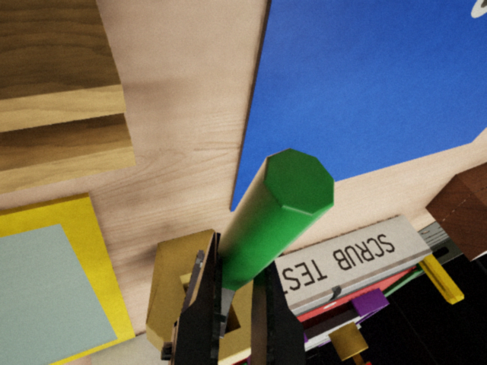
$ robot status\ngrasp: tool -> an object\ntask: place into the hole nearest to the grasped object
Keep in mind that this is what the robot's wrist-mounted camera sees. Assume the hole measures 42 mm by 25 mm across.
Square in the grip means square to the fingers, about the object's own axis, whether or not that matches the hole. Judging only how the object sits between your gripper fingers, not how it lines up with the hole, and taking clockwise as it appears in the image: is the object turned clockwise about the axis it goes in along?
Yes

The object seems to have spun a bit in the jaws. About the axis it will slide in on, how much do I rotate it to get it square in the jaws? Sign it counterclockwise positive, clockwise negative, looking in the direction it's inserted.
9.9°

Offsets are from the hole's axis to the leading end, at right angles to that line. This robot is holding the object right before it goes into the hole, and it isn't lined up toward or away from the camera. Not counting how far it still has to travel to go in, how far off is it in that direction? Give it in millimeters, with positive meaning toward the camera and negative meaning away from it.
+6.4 mm

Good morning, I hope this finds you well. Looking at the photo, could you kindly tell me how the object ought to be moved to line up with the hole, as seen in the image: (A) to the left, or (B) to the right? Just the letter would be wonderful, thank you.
B

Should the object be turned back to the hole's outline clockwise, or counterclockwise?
counterclockwise

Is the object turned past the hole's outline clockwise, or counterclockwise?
clockwise

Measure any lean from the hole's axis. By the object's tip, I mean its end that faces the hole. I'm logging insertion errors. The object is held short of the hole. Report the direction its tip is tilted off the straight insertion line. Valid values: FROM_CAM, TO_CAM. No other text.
FROM_CAM

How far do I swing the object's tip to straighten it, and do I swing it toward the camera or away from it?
4.5°, toward the camera

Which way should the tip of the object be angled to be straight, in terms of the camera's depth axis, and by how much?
Toward the camera, 4.5°

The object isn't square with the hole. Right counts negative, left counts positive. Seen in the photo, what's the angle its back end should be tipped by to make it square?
6.8°

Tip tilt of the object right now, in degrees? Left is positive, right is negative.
+6.8°
